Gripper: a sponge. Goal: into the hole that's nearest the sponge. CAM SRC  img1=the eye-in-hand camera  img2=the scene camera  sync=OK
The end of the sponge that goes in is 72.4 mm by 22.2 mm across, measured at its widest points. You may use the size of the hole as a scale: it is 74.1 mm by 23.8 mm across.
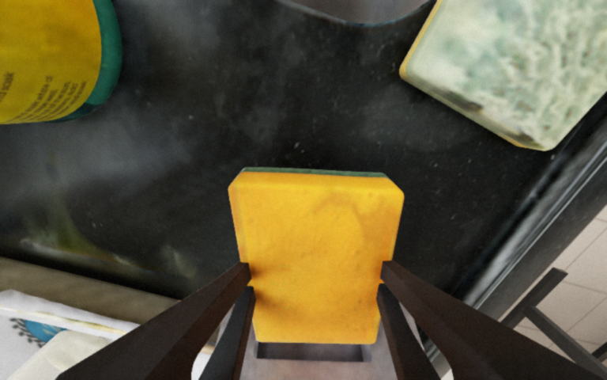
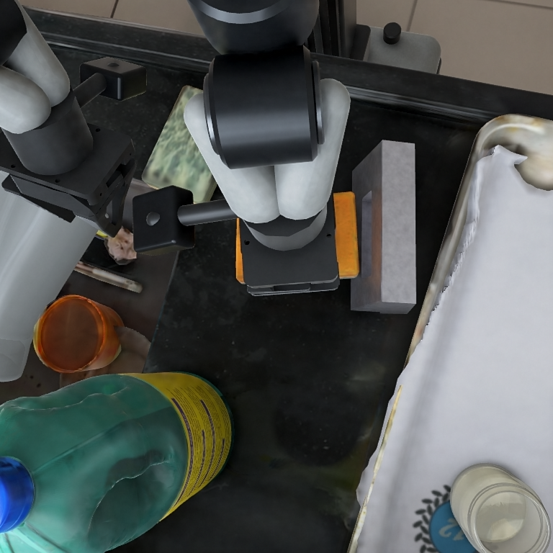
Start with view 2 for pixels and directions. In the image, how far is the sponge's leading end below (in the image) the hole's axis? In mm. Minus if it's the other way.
0.2

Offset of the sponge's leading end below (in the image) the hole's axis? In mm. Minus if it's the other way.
0.2

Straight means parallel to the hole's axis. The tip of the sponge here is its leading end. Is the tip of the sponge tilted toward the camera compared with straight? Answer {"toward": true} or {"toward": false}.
{"toward": true}

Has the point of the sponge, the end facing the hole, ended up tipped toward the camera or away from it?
Toward the camera

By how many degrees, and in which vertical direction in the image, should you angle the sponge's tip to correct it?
8° down

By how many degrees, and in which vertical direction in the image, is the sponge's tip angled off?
8° up

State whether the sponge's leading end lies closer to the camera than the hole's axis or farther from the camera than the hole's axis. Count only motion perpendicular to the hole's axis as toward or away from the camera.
Farther

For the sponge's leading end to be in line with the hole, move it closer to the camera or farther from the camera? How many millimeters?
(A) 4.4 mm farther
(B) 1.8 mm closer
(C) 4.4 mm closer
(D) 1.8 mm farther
C
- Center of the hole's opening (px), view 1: [312, 337]
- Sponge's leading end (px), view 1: [314, 326]
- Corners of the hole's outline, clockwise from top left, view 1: [259, 314], [364, 318], [372, 362], [251, 358]
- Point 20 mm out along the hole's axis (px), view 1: [315, 328]
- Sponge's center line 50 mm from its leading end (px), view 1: [315, 269]
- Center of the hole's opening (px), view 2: [366, 235]
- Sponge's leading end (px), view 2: [356, 234]
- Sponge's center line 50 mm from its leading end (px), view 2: [298, 238]
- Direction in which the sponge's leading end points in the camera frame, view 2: [1.00, -0.05, -0.07]
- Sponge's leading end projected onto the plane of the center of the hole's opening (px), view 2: [364, 235]
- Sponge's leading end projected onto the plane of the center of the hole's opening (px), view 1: [313, 329]

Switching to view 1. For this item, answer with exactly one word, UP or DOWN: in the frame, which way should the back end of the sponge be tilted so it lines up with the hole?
DOWN

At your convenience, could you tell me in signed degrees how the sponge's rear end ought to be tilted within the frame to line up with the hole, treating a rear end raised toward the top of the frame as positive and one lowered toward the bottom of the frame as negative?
-16°
